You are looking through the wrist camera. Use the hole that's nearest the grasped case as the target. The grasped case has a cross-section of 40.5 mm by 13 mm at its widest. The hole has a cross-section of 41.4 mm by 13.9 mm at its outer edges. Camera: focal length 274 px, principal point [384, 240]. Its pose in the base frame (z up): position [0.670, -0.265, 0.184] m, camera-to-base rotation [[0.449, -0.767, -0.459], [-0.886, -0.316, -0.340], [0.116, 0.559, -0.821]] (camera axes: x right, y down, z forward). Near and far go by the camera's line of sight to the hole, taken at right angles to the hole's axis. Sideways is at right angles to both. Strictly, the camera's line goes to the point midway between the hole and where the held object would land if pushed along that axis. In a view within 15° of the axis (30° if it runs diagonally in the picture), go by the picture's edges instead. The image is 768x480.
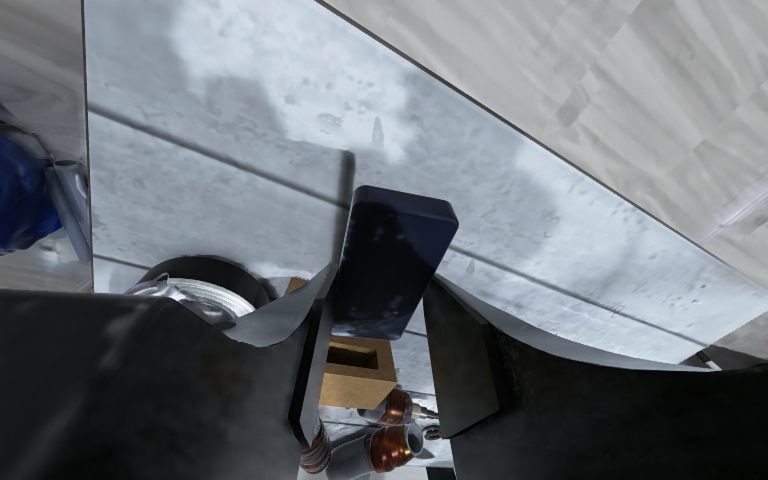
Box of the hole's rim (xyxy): [312, 339, 378, 370]
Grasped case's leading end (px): [364, 328]
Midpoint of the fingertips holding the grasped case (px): [383, 266]
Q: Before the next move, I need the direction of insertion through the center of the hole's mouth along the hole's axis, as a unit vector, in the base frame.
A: [-1.00, 0.00, 0.00]
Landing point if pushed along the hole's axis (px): [347, 353]
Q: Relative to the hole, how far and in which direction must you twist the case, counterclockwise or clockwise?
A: Twist it 4° counterclockwise.
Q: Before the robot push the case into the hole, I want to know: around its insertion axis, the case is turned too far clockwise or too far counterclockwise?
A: Too far clockwise
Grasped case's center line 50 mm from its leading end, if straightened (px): [407, 264]
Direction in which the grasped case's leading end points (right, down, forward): [-0.24, 0.75, 0.62]
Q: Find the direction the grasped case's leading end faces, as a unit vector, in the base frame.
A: [-0.96, -0.24, -0.12]
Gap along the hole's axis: 24.8 mm
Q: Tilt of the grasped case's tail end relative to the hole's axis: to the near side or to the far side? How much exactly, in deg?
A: Near side, 13°
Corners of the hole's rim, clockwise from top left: [314, 339], [376, 349], [378, 370], [312, 360]
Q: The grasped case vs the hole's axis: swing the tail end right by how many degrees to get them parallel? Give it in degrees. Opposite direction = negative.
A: +8
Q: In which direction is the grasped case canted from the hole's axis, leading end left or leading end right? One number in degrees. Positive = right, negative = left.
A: +8
